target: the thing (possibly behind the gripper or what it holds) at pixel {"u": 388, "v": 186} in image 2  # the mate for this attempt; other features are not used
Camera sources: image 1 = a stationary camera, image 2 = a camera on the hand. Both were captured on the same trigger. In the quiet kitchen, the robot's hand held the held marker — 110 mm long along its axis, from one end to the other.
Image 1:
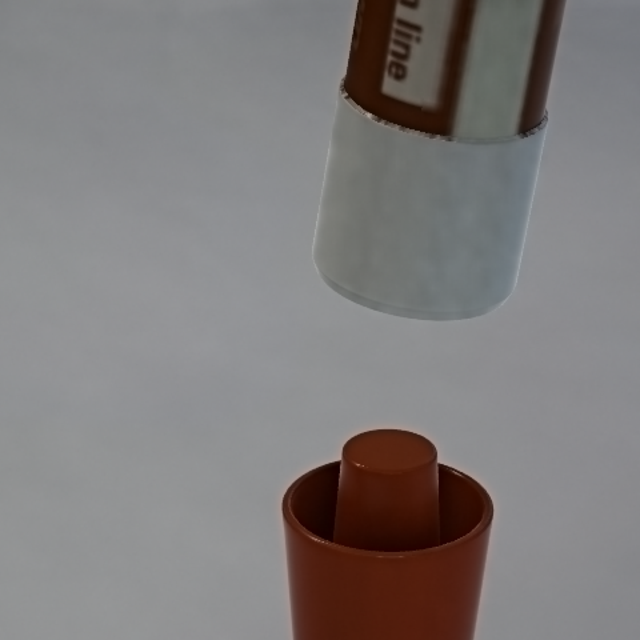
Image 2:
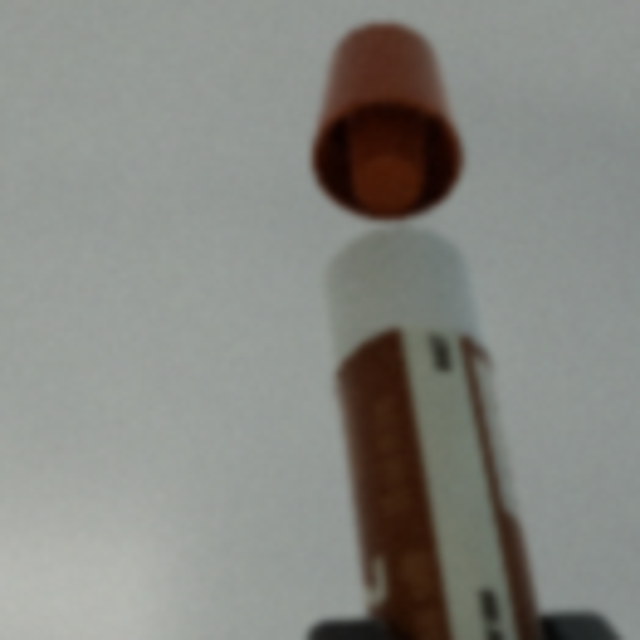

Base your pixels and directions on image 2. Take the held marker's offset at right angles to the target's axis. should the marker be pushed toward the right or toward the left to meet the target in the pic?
toward the left
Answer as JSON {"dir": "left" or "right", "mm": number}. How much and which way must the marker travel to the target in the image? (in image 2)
{"dir": "left", "mm": 0.6}
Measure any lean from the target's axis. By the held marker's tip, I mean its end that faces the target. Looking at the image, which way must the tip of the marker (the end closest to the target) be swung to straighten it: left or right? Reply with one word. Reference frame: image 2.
right
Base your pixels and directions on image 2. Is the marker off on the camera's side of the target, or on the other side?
the other side
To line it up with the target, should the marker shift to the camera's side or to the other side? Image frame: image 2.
the camera's side
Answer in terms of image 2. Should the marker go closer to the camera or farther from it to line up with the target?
Closer
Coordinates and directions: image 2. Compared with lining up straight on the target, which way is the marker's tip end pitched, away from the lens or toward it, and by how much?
Toward the lens, 4°
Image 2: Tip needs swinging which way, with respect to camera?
Away from the camera.
